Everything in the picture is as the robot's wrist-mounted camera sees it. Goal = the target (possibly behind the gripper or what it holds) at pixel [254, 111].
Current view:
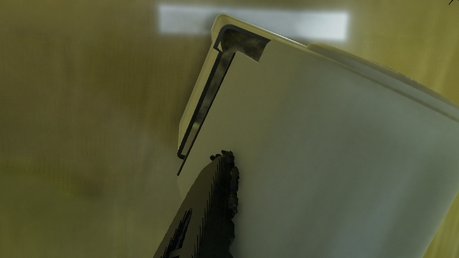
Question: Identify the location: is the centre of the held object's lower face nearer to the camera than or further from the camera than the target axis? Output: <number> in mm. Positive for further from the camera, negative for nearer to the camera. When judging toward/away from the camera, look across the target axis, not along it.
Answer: 5
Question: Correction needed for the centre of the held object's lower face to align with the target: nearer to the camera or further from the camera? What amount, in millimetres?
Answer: nearer, 5 mm
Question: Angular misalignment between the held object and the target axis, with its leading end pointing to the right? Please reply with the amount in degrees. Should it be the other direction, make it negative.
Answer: -10.4
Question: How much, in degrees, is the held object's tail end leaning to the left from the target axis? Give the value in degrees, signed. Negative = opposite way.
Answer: -10.4
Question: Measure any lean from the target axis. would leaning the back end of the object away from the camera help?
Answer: yes
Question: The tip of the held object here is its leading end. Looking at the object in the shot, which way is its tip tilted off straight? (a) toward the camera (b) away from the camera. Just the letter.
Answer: b
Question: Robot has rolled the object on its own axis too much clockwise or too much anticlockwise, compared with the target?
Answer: clockwise
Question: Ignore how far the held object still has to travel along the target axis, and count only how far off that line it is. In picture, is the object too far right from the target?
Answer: Yes
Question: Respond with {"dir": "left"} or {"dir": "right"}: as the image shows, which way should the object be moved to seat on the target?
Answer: {"dir": "left"}
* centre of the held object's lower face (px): [265, 138]
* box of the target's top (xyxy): [168, 20, 340, 188]
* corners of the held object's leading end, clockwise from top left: [234, 49], [348, 101], [292, 215], [175, 177]
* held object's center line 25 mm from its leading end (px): [289, 163]
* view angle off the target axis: 25.4°
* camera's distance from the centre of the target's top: 17.4 cm
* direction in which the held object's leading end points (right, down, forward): [-0.31, -0.23, 0.92]
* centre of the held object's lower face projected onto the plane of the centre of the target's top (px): [261, 122]
